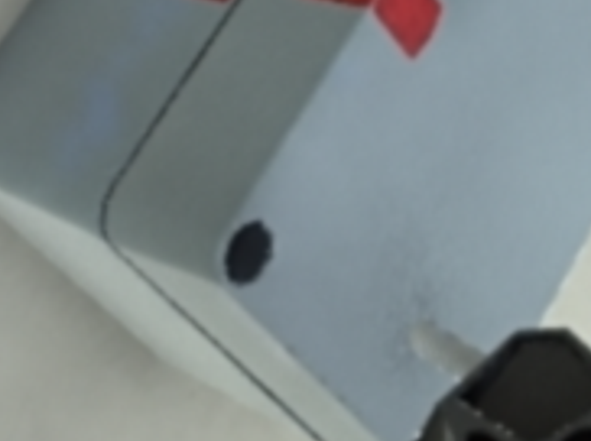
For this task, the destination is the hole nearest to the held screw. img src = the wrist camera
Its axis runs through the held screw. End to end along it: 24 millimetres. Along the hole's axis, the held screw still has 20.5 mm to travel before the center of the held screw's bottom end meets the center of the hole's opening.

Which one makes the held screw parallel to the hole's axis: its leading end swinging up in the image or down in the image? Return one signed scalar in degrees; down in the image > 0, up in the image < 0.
8.3

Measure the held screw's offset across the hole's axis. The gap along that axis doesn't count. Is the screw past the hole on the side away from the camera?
Yes

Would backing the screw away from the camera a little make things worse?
Yes

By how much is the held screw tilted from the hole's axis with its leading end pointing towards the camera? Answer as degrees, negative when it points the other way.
-8.1

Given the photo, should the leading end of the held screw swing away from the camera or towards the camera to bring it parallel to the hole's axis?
Towards

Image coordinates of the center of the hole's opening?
(249, 253)

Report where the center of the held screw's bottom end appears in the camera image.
(420, 333)

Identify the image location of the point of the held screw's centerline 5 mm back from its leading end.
(449, 352)

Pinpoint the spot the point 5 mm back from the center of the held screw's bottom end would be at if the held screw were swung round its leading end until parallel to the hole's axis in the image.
(455, 348)

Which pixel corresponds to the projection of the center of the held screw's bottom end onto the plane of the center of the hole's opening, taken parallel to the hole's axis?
(291, 279)
